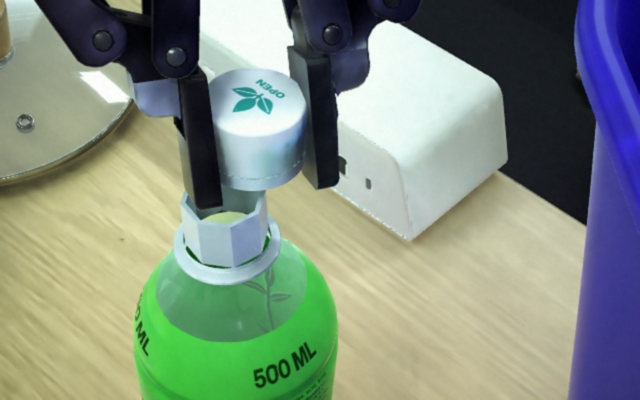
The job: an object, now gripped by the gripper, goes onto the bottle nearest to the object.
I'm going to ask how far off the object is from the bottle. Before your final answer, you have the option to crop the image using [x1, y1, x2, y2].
[110, 60, 340, 290]
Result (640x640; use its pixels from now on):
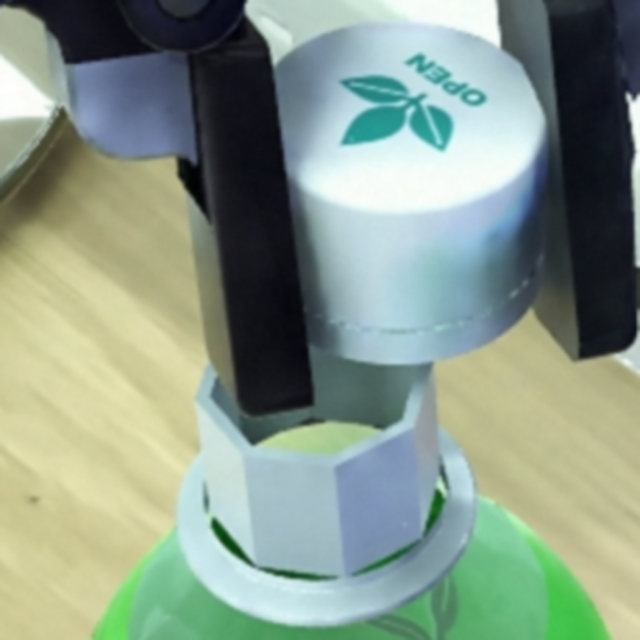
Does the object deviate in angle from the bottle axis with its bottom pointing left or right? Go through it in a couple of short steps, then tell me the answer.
Bottom at (399, 266)
20 mm back along its center line: (399, 115)
If it were straight, that would be at (389, 120)
The difference has a component of 10.2 px right
At about 10.21 px/mm, that's 10.2 / 10.21 = 1.0 mm
Its rear end leans asin(1.0 / 20) = 3° that way, so its bottom points left
Answer: left
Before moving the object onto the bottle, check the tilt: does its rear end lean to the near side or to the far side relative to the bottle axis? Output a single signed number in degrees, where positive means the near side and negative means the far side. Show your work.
If it were straight, the object would be seen about 46° from end-on
It's seen about 48° from end-on
Its rear end leans 48 - 46 = 2° to the far side, so its bottom points to the near side
Answer: -2
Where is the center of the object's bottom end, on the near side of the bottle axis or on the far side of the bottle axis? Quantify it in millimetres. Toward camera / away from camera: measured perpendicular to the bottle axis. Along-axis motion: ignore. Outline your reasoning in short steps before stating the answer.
Bottom at (399, 266), bottle at (314, 379)
Gap along the axis ≈ 6.7 mm
Pushed straight on, it lands at (403, 312)
Its miss has a component of 59.4 px to the far side
Scale that way ≈ 6.95 px/mm
Offset = 59.4 / 6.95 = 8.5 mm
Answer: 8.5 mm to the far side
